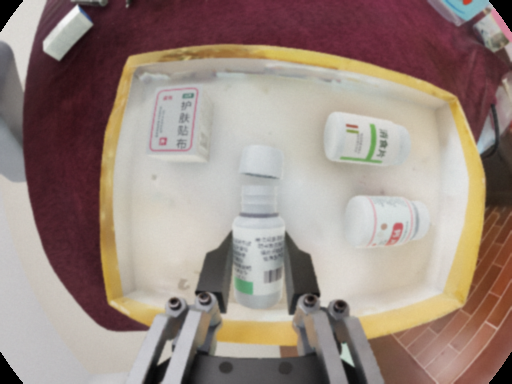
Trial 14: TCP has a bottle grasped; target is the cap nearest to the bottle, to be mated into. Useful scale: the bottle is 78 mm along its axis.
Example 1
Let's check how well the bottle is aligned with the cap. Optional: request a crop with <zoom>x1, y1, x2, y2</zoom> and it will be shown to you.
<zoom>210, 160, 370, 320</zoom>
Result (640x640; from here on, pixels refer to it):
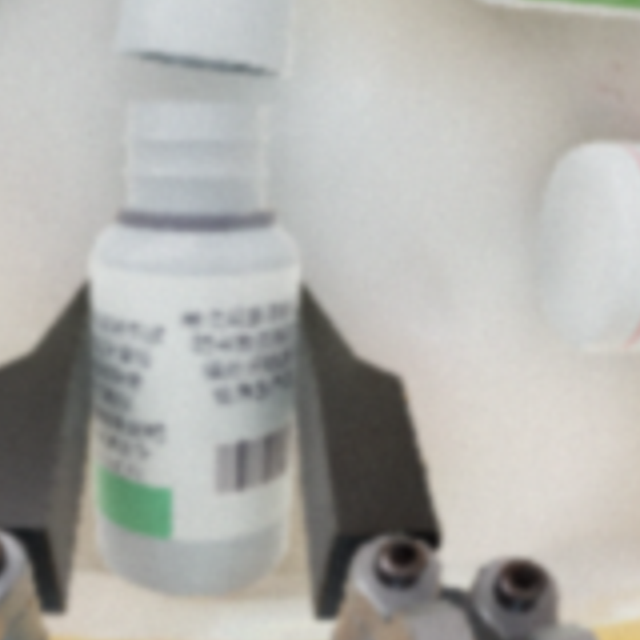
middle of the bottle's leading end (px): (196, 104)
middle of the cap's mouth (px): (202, 63)
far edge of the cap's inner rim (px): (201, 68)
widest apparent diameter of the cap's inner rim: 161 px
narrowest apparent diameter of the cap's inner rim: 11 px
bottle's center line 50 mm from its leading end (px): (193, 409)
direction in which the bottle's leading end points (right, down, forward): [0.01, -1.00, 0.00]
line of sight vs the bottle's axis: 89°
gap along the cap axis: 6.5 mm
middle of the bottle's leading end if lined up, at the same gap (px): (196, 104)
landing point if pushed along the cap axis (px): (202, 63)
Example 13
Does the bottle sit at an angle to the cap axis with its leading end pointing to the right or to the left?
left
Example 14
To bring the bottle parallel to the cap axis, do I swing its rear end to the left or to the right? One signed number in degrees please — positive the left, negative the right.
7
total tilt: 7°
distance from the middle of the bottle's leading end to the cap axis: 0.9 mm
